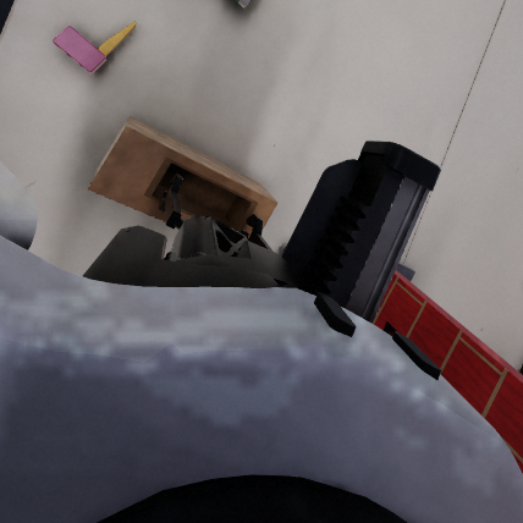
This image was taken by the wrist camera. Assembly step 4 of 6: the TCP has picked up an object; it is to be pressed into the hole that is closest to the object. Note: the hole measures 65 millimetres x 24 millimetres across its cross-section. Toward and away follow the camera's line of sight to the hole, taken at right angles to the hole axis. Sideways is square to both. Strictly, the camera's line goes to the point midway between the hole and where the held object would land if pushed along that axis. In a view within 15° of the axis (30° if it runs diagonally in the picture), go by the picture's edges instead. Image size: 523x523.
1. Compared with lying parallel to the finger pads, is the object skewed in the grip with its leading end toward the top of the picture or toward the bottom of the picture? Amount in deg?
0°
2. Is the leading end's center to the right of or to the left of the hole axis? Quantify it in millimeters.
Right, 0.6 mm
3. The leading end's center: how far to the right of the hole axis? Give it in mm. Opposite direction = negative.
0.6
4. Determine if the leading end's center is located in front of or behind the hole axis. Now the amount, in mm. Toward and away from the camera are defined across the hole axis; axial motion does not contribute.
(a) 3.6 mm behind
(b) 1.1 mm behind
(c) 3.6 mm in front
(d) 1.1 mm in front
a
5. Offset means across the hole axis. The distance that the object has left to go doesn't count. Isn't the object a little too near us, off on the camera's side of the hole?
No
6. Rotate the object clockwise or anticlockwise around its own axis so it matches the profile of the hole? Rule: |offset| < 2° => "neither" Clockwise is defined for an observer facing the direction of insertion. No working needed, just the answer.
neither
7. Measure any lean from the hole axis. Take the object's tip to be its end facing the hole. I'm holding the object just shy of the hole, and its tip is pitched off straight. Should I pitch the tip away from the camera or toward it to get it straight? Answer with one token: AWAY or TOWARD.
TOWARD
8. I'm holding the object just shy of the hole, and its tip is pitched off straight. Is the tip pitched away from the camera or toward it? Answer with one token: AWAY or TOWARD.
AWAY
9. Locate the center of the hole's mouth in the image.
(204, 199)
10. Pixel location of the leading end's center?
(209, 207)
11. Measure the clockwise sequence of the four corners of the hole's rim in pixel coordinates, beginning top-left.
(171, 162), (252, 202), (234, 232), (151, 195)
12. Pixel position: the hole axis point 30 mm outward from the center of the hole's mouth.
(214, 222)
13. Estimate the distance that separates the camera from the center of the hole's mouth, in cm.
20.8 cm
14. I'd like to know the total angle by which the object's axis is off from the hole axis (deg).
9°
